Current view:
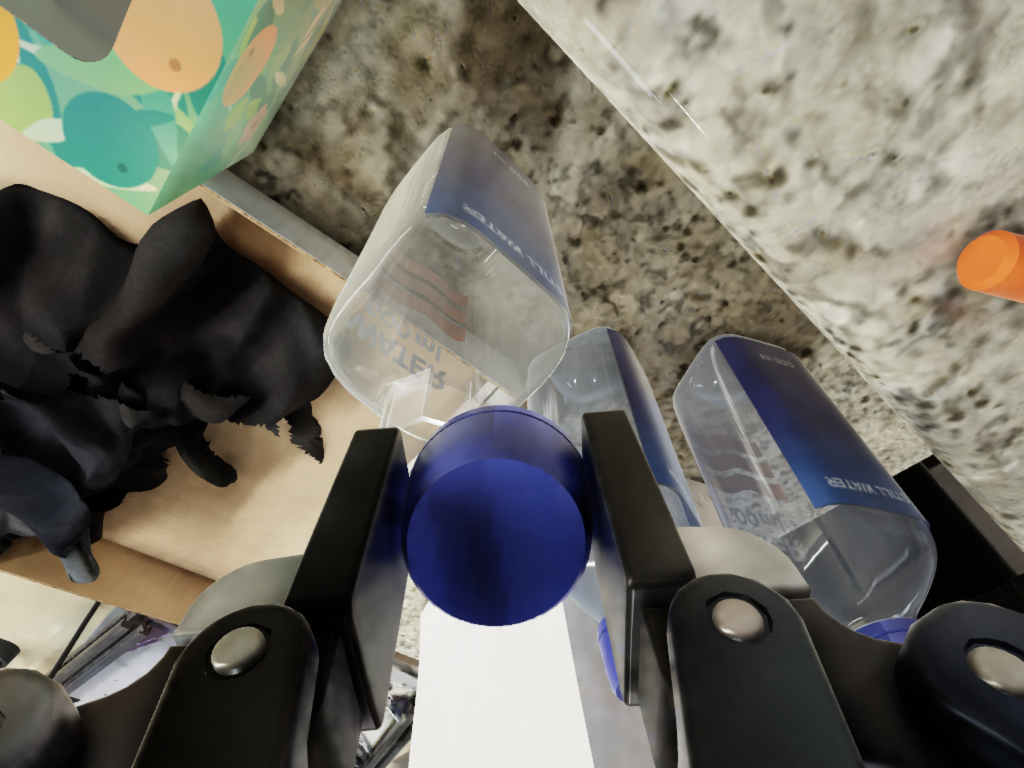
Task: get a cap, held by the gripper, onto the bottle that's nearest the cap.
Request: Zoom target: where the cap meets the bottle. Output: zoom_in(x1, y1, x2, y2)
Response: zoom_in(240, 240, 710, 710)
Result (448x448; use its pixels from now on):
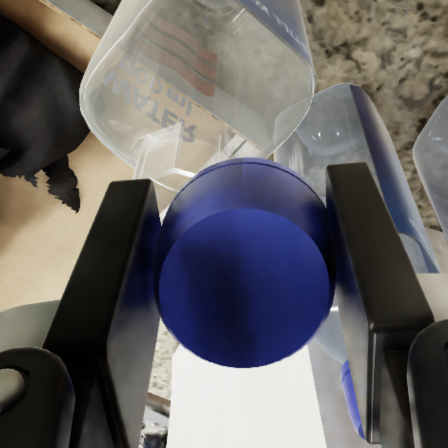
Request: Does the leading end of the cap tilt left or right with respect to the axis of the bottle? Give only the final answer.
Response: Right
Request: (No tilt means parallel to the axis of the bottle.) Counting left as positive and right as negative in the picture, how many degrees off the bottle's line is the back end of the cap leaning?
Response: 4°
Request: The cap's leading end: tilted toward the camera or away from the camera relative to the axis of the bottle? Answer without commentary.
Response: Away
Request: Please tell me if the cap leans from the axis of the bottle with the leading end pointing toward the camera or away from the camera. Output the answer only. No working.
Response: Away
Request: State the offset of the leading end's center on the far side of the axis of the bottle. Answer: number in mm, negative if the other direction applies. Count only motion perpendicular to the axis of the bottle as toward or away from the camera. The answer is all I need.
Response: -13
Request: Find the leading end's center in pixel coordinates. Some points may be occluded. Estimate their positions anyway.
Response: (246, 238)
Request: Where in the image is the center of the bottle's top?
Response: (180, 210)
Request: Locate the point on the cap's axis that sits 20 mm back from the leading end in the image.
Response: (243, 286)
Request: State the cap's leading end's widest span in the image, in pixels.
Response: 168 px
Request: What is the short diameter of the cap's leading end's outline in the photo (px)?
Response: 159 px
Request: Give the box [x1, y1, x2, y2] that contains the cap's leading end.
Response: [163, 156, 330, 316]
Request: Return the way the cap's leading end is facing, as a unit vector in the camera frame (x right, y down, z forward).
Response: [0.00, -0.16, 0.99]
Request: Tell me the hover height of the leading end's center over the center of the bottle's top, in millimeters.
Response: 19 mm
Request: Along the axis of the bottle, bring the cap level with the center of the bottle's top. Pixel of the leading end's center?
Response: (246, 171)
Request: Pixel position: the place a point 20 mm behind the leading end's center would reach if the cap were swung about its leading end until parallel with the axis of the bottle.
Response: (246, 335)
